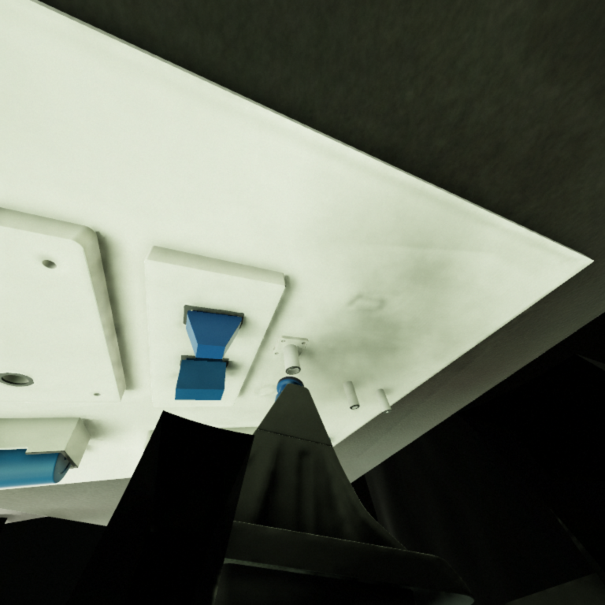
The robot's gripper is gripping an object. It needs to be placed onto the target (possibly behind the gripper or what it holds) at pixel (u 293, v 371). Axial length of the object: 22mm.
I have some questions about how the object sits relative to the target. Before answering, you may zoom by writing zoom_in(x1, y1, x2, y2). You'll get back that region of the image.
zoom_in(240, 330, 340, 430)
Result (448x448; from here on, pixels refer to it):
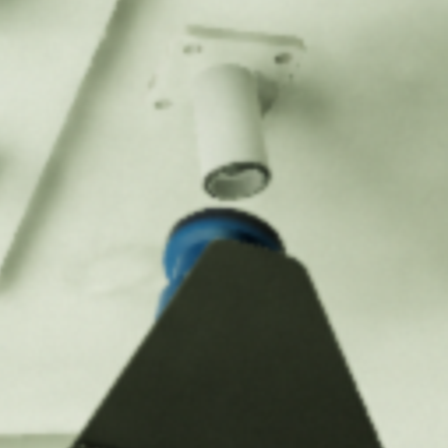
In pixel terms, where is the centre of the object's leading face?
(226, 249)
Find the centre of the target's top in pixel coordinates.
(237, 184)
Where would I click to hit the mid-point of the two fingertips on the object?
(225, 293)
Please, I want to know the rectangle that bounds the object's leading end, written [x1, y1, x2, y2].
[166, 203, 286, 291]
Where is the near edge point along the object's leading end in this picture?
(224, 204)
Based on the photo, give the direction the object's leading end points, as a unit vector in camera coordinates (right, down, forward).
[0.08, -0.46, 0.88]
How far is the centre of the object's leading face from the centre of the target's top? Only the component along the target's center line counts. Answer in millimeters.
7 mm
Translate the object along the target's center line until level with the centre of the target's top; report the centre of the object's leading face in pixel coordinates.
(219, 197)
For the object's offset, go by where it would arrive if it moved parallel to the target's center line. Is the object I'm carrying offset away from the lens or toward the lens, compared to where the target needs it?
It's offset away from the lens.
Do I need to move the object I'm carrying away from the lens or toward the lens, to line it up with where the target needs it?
I need to move it toward the lens.
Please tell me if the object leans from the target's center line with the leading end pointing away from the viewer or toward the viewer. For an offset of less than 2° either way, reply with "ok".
away
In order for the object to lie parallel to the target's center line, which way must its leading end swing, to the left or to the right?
left
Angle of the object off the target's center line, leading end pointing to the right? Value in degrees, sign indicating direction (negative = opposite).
12.5
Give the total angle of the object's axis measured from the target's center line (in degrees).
22.3°
